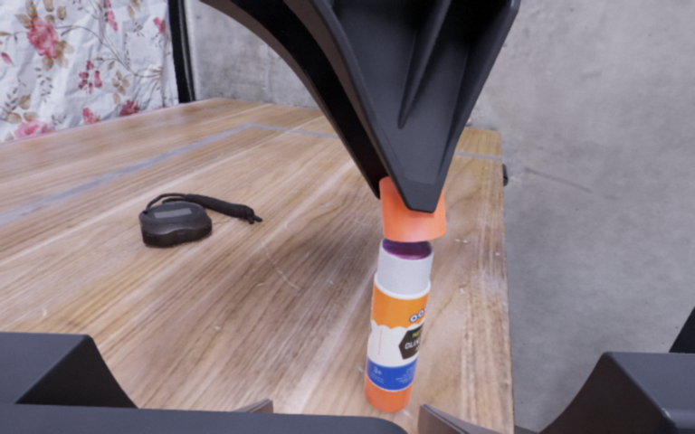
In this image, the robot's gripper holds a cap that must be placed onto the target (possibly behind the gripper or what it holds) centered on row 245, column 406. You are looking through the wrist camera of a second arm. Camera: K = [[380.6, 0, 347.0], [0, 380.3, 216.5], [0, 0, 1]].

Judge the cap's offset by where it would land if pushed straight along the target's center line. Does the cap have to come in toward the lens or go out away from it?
out
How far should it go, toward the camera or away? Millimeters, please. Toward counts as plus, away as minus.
-3.2 mm
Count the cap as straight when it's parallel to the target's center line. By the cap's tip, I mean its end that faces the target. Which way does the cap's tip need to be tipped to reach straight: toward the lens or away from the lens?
Away from the lens, by 10.7°.
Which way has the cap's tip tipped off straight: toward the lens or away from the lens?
Toward the lens, by 10.7°.
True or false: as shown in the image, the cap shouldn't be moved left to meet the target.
False
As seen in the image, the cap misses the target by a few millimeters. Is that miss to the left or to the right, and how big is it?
To the right, 2.4 mm
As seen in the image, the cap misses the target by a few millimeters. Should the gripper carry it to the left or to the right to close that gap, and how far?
To the left, 2.4 mm
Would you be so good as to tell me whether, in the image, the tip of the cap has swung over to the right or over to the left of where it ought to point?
It has swung 11.8° over to the right.
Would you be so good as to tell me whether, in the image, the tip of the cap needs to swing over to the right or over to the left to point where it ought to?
It needs to swing 11.8° over to the left.
